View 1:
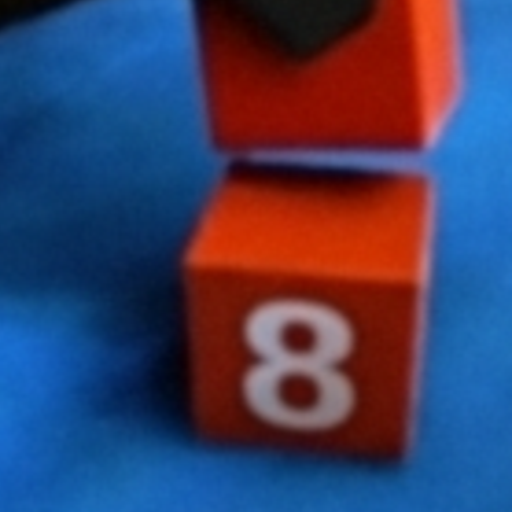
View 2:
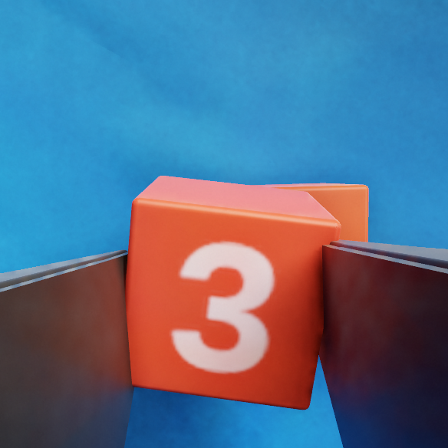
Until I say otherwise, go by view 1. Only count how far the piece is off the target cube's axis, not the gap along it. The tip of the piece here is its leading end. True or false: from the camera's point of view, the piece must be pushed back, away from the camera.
False

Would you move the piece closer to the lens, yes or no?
Yes

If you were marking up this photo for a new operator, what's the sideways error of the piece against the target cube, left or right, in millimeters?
Right, 4 mm

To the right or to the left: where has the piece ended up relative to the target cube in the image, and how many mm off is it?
To the right, 4 mm

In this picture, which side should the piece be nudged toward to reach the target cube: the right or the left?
It should be nudged toward the left.

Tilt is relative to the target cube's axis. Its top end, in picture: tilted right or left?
left

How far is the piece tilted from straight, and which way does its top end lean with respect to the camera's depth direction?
8 degrees, top end away from the camera
